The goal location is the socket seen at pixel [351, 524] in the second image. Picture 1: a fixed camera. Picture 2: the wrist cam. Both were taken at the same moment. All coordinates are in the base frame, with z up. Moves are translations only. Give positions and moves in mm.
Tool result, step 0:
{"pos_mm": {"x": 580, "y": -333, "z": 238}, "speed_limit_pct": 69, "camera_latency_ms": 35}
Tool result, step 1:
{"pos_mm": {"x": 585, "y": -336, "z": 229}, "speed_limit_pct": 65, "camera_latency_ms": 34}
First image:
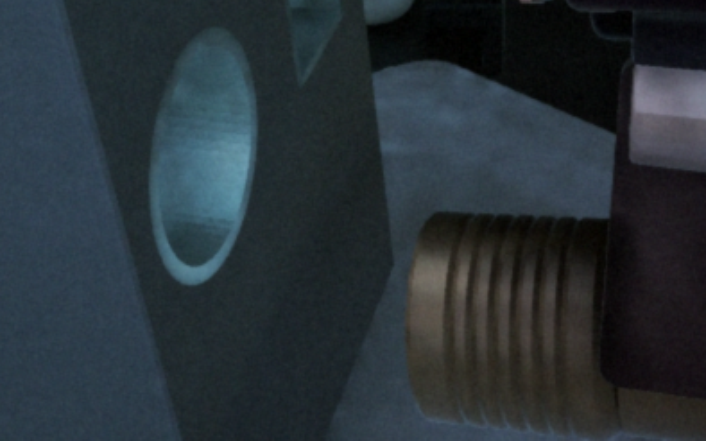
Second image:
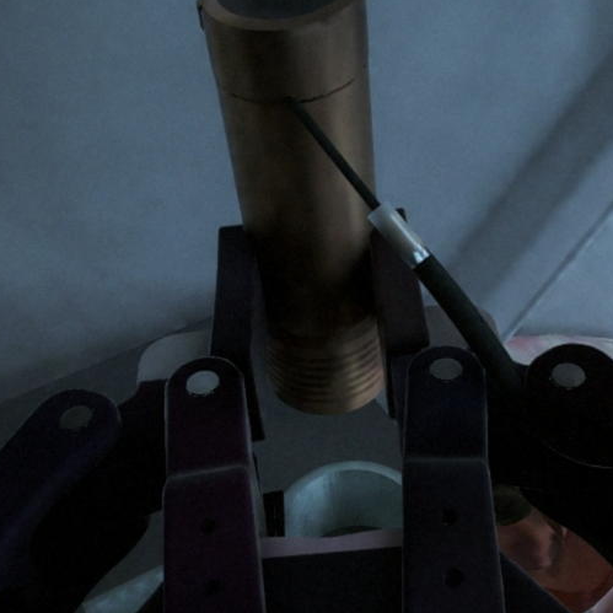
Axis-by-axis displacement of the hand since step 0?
{"x": 5, "y": -3, "z": -9}
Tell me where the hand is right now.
{"x": 585, "y": -336, "z": 229}
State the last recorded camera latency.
34 ms
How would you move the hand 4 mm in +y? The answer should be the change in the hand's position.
{"x": 0, "y": 4, "z": 0}
